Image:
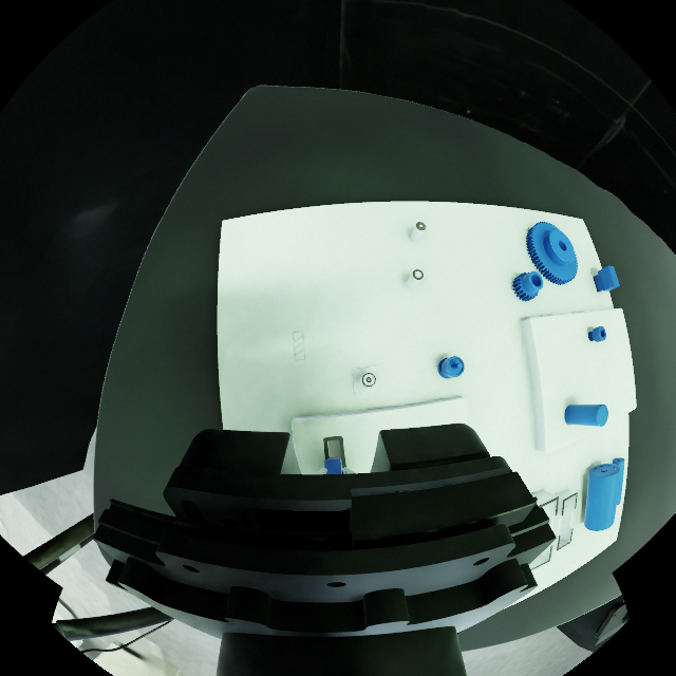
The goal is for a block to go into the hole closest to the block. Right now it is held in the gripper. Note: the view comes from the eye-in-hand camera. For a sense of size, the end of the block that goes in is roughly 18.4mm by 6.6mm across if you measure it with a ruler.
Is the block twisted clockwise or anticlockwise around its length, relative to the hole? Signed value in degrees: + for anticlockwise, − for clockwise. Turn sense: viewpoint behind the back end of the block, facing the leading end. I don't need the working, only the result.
+3

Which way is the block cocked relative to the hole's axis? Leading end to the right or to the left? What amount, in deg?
0°

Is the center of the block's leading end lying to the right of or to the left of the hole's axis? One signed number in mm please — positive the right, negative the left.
0

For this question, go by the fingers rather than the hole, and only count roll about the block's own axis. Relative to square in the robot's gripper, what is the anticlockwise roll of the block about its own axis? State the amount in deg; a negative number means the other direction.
+7

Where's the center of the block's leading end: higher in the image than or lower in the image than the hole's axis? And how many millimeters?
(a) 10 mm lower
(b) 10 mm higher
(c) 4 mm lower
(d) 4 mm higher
a

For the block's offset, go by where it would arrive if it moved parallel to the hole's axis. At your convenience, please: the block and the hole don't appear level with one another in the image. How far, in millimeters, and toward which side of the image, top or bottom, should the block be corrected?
Toward the top, 10 mm

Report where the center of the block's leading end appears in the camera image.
(335, 471)

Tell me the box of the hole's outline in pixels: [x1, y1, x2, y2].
[327, 439, 342, 470]

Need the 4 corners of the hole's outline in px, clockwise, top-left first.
(327, 441), (339, 439), (342, 469), (330, 470)

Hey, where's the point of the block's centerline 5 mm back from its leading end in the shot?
(335, 473)

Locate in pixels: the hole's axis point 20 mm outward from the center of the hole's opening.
(334, 463)

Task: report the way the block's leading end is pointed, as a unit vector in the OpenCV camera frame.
[-0.01, 0.17, 0.99]

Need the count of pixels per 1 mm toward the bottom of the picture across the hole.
1.5

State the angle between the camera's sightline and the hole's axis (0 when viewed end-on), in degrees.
13°

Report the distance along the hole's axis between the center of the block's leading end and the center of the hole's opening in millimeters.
Can't tell exactly when looking along the axis: about 0 to 17 mm. A look from the side would settle it.

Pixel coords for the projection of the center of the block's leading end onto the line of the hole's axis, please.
(334, 455)

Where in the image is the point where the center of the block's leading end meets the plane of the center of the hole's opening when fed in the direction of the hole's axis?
(335, 470)
